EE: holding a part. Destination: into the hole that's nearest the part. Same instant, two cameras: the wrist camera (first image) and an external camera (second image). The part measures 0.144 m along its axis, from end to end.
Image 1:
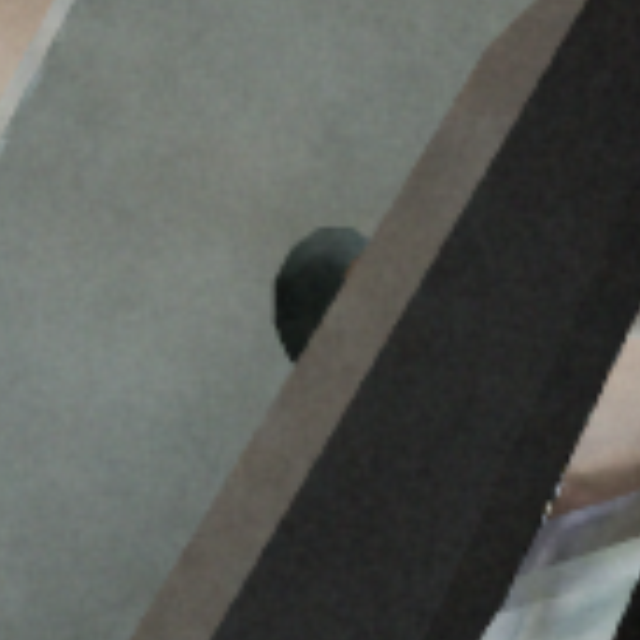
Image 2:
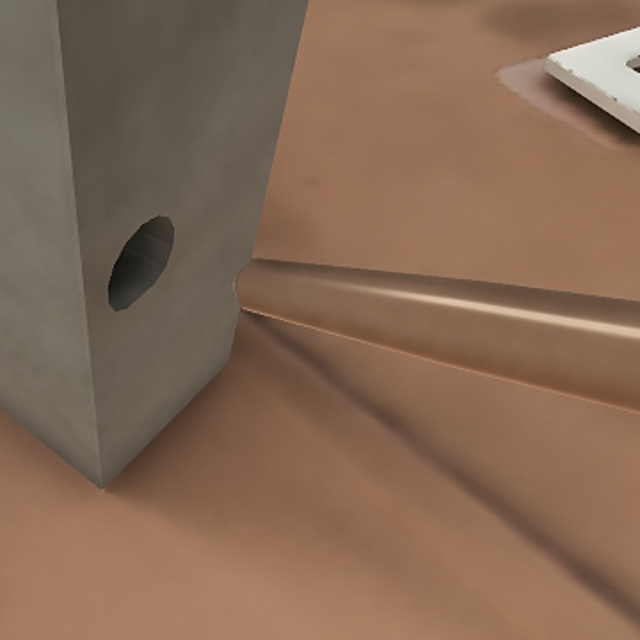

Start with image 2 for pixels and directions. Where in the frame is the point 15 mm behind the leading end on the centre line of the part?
(385,309)
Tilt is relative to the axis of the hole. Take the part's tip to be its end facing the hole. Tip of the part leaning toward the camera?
No
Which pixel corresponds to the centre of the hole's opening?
(142,264)
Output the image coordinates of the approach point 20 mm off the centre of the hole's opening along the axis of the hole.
(287,341)
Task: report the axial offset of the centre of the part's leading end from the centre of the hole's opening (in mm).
12
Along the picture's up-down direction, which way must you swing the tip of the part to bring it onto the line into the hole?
Upward
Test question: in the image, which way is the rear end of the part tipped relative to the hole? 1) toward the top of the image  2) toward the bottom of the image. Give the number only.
1
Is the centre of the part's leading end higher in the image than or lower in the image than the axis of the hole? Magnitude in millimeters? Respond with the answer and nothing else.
3 mm higher
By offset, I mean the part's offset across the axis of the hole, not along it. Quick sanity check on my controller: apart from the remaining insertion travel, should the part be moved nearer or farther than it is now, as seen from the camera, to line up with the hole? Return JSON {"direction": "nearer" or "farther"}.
{"direction": "farther"}
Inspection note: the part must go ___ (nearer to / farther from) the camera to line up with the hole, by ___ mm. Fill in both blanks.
Farther from, 1 mm
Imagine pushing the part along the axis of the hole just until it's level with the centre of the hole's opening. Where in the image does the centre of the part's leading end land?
(151,237)
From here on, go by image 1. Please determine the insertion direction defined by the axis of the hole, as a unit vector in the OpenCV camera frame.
[-0.33, 0.26, 0.91]
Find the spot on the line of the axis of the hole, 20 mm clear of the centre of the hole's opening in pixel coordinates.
(462,228)
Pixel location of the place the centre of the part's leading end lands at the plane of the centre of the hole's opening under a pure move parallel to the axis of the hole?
(315,336)
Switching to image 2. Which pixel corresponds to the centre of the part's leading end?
(240,281)
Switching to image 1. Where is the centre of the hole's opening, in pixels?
(351,310)
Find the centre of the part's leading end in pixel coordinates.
(379,288)
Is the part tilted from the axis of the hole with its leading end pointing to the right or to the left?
right
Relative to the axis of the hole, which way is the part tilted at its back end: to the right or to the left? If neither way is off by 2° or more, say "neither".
left
